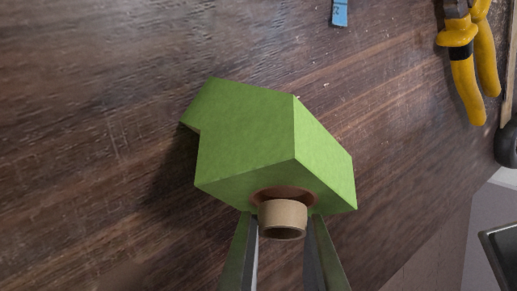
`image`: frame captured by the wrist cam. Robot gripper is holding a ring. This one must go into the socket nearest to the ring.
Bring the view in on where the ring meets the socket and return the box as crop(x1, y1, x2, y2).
crop(190, 130, 320, 260)
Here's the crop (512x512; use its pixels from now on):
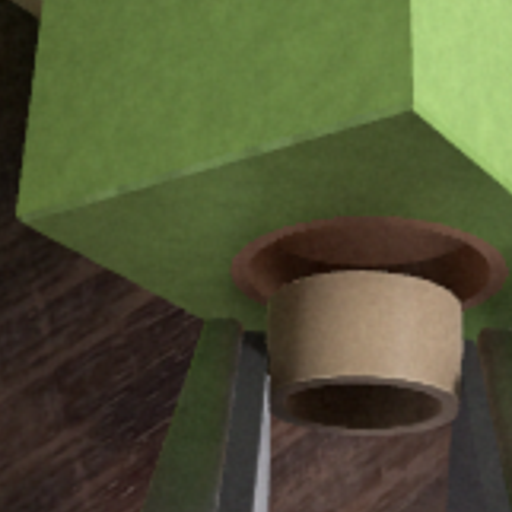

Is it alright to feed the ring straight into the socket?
Yes. It's lined up and straight, so push it straight in.
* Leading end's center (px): [363, 306]
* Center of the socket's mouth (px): [368, 275]
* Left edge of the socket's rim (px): [246, 274]
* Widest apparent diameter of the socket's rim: 243 px
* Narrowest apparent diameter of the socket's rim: 95 px
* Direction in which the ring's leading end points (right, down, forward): [0.04, -0.87, 0.49]
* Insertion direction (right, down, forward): [0.03, -0.86, 0.52]
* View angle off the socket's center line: 67 degrees
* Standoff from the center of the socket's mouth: 2.9 mm
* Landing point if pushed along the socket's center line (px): [363, 280]
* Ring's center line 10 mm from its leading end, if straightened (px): [364, 397]
